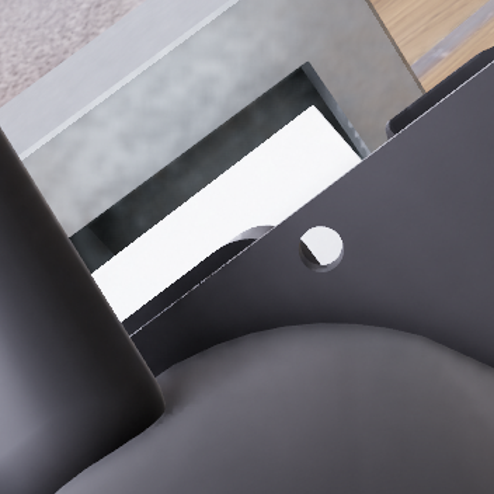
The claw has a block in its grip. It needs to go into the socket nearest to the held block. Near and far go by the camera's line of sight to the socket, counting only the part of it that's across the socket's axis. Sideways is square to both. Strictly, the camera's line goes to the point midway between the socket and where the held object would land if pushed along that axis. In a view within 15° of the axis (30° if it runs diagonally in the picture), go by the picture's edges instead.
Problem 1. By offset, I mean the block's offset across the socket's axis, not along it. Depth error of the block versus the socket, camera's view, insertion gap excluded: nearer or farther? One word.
farther

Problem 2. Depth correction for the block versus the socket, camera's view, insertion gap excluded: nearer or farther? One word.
nearer

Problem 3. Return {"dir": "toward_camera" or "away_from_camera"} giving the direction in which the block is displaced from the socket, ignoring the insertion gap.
{"dir": "away_from_camera"}

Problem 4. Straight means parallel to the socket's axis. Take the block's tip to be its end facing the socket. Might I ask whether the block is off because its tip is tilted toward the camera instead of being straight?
Yes

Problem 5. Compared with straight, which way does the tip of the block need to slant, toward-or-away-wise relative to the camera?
Away from the camera

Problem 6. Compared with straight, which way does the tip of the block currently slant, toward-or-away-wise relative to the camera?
Toward the camera
